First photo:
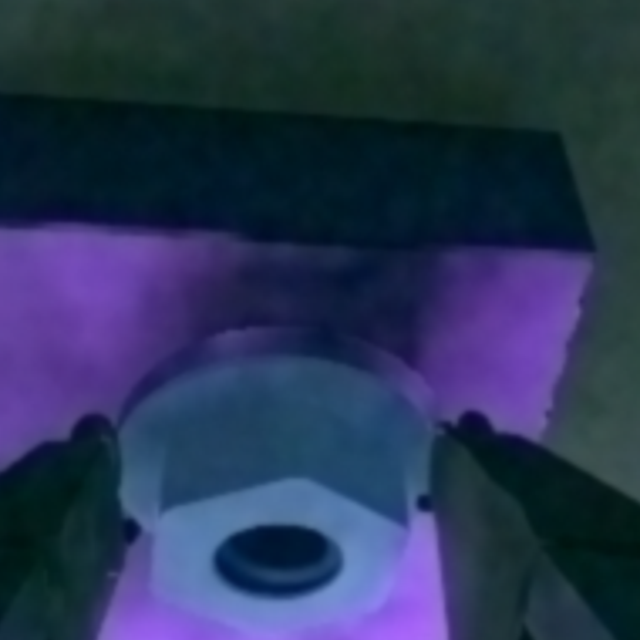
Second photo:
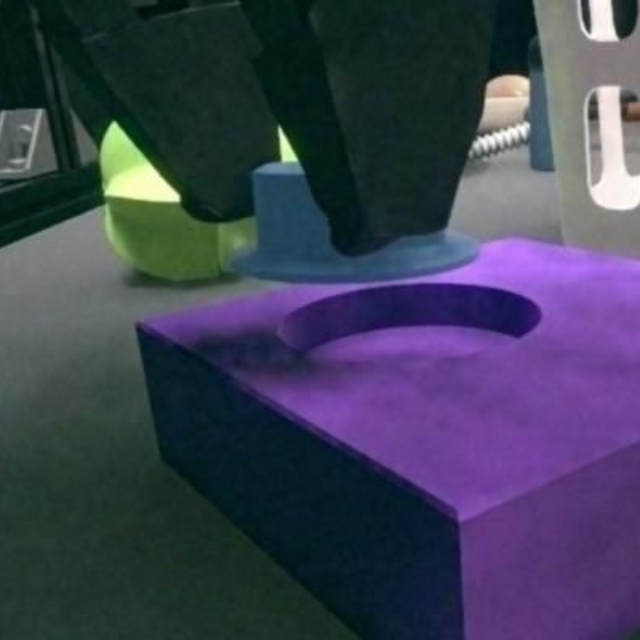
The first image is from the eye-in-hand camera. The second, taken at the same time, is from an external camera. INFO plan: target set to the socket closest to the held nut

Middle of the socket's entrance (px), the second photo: (410, 316)
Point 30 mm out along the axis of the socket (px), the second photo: (395, 103)
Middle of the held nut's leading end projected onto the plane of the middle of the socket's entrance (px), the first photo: (279, 395)
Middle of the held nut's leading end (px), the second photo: (356, 259)
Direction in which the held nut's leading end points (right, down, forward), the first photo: [-0.06, -0.72, 0.69]
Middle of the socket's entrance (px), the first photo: (283, 449)
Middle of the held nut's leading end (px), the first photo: (278, 465)
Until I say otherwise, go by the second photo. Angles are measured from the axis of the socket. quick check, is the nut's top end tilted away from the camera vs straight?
yes
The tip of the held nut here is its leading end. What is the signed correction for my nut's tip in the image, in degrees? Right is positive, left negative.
2°
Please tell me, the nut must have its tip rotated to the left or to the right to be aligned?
To the right.
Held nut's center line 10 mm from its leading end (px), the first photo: (278, 543)
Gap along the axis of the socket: 10 mm
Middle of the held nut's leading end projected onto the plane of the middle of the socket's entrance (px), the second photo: (362, 332)
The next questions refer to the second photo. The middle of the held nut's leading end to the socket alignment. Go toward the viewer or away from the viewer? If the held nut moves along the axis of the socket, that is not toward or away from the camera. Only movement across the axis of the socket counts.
Away
